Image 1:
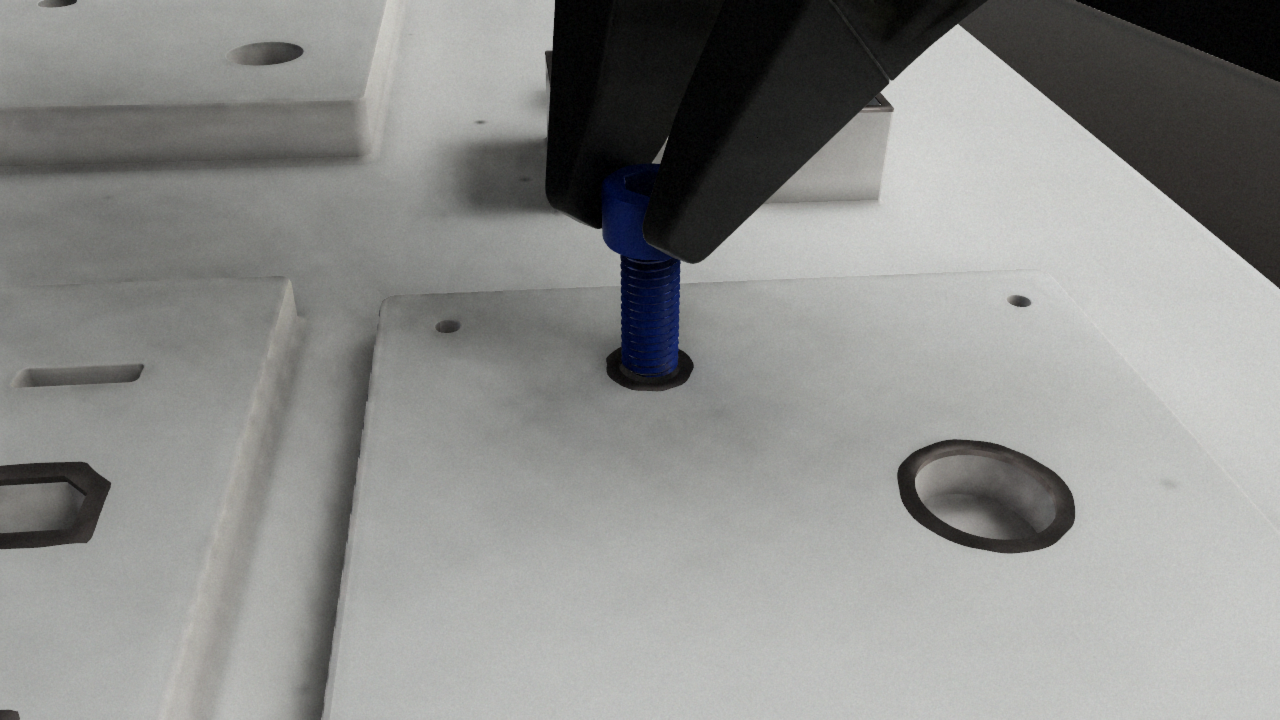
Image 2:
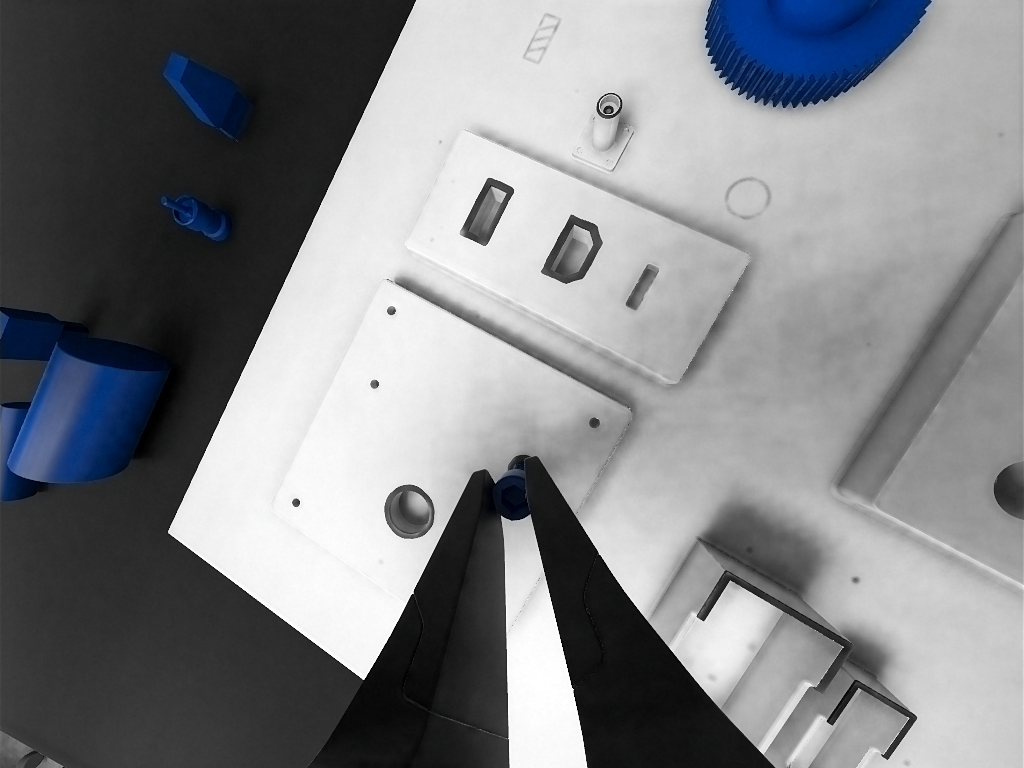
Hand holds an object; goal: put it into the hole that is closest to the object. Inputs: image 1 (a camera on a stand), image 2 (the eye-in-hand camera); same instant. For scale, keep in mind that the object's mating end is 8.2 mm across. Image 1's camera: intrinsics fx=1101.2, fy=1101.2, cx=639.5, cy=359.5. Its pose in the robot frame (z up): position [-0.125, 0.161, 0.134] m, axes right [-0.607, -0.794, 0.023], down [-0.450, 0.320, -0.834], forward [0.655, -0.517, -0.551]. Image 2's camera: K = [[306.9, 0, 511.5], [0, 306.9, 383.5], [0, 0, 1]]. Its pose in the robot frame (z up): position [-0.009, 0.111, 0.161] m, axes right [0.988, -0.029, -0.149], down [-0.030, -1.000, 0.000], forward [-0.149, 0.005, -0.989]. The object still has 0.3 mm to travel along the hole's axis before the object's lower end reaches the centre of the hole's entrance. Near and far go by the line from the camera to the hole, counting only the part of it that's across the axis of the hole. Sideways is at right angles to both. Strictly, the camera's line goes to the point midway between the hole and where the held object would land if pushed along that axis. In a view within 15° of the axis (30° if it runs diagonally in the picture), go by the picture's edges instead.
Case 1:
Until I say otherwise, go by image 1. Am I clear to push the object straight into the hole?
Yes. It's lined up and straight, so push it straight in.
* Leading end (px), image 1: x=649, y=362
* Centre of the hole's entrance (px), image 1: x=649, y=365
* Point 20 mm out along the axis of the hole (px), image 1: x=653, y=241
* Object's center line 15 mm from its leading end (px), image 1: x=650, y=271
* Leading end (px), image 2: x=524, y=472
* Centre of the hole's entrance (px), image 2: x=524, y=472
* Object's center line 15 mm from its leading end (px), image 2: x=519, y=484
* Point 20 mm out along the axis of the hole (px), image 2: x=517, y=490
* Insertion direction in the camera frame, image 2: [0.15, 0.00, 0.99]
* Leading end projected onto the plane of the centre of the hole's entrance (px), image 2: x=524, y=472
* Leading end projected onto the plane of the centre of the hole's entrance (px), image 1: x=649, y=364
